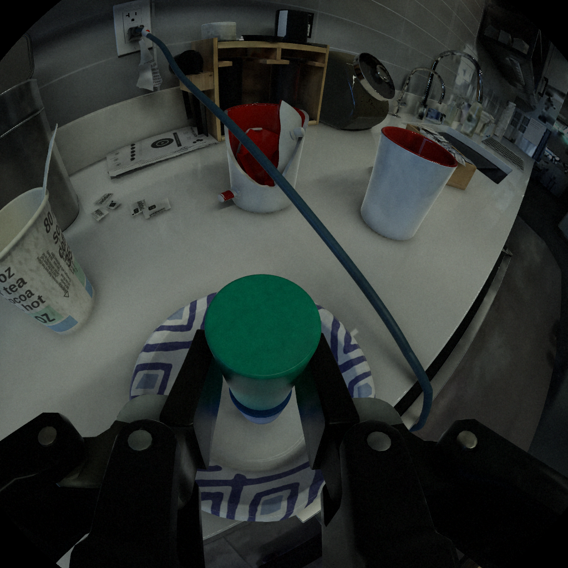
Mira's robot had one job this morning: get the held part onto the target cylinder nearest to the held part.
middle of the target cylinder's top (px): [260, 386]
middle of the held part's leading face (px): [260, 380]
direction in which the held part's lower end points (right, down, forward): [-0.10, 0.58, 0.81]
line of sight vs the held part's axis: 13°
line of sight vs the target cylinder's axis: 12°
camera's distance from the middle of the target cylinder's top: 11.7 cm
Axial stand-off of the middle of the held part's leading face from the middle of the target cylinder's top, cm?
Hard to tell from nearly end-on: probably 0 to 1.1 cm. A side view would settle it.
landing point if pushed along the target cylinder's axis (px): [260, 381]
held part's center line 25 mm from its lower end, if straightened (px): [260, 364]
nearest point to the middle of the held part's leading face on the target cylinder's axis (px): [260, 385]
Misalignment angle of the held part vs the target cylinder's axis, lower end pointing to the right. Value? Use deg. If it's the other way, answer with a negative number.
-1
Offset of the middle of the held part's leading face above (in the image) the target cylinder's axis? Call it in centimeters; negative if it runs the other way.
0.3
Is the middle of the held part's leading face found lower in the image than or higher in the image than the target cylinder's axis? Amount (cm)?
higher, 0.3 cm
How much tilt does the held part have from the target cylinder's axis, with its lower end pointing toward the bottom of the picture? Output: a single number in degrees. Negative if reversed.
0
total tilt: 1°
